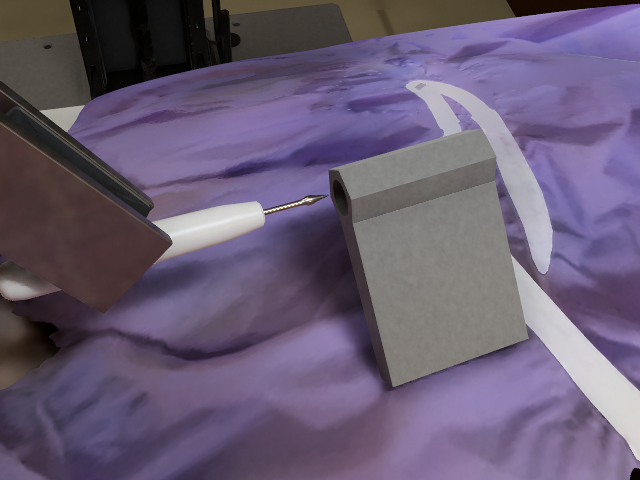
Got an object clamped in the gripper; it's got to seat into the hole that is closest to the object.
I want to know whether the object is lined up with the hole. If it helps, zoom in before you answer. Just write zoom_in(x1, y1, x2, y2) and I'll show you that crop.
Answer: zoom_in(200, 110, 390, 300)
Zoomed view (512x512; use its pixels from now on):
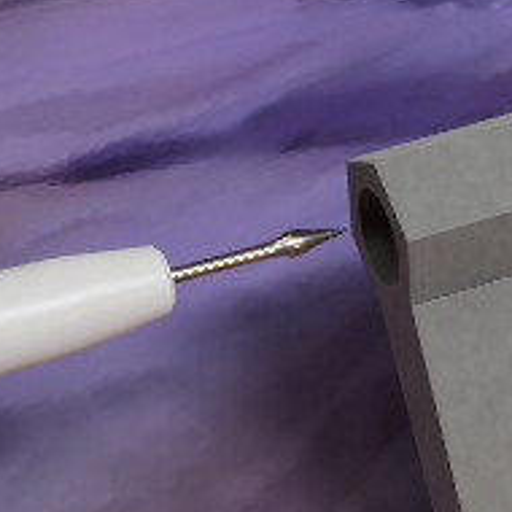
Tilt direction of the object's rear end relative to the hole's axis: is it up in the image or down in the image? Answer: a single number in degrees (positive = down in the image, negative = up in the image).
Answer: -1
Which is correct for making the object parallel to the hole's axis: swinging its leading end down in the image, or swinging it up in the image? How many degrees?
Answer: Up, 1 degree
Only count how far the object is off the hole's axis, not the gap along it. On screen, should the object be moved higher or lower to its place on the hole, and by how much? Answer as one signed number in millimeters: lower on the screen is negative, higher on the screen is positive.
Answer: -1.7 mm
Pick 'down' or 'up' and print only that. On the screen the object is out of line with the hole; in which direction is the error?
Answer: up
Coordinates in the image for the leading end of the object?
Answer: (346, 229)
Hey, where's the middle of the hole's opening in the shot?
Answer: (378, 237)
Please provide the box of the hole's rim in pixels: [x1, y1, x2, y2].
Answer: [358, 187, 399, 287]
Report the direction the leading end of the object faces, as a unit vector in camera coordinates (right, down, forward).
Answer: [0.92, -0.26, 0.28]
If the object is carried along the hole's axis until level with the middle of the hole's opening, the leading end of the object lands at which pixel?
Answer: (373, 221)
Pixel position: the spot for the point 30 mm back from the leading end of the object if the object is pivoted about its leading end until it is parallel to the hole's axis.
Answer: (64, 311)
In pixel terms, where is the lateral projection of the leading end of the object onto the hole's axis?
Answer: (351, 245)
